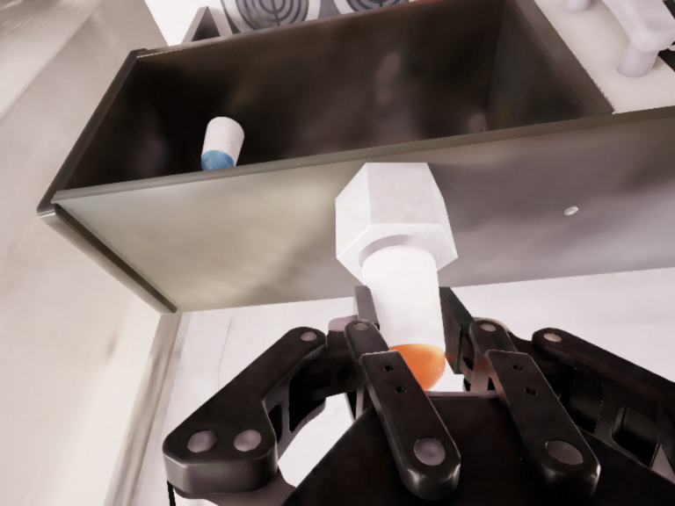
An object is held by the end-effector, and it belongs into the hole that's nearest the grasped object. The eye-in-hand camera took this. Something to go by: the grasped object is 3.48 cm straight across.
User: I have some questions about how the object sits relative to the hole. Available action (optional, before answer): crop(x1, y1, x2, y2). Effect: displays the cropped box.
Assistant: crop(270, 170, 520, 420)
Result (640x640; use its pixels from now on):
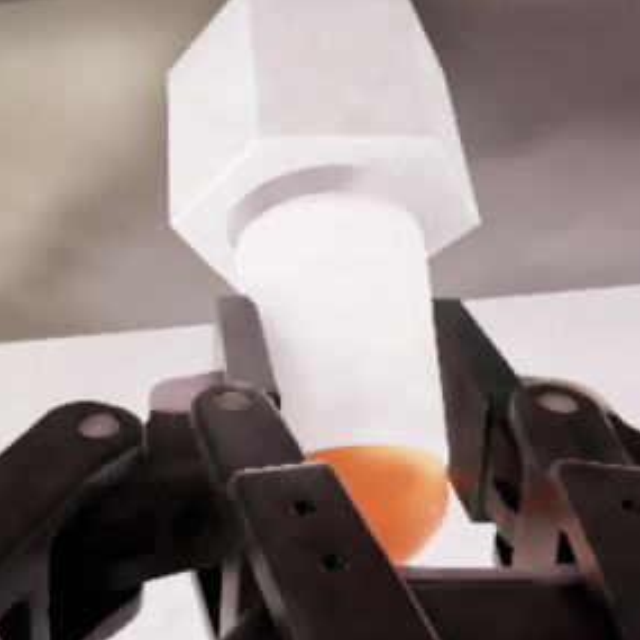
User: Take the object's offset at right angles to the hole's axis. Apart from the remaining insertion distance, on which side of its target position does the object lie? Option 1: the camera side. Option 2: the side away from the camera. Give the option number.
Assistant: 1
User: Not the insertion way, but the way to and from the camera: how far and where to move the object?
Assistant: 7.0 mm farther from the camera
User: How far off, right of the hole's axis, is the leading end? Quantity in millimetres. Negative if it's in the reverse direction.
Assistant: -0.1
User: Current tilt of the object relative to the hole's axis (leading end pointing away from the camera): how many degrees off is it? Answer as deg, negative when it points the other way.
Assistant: -1
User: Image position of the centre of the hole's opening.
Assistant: (325, 225)
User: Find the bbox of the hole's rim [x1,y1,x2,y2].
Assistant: [226, 164, 427, 277]
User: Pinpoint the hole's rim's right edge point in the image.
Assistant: (427, 213)
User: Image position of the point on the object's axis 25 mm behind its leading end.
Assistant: (341, 359)
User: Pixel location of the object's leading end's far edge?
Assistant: (332, 280)
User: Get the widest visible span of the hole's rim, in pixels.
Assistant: 202
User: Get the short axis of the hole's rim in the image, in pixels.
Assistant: 111
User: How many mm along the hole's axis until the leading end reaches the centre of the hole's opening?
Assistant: 7.4 mm
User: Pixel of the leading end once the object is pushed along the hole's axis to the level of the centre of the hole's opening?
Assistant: (322, 206)
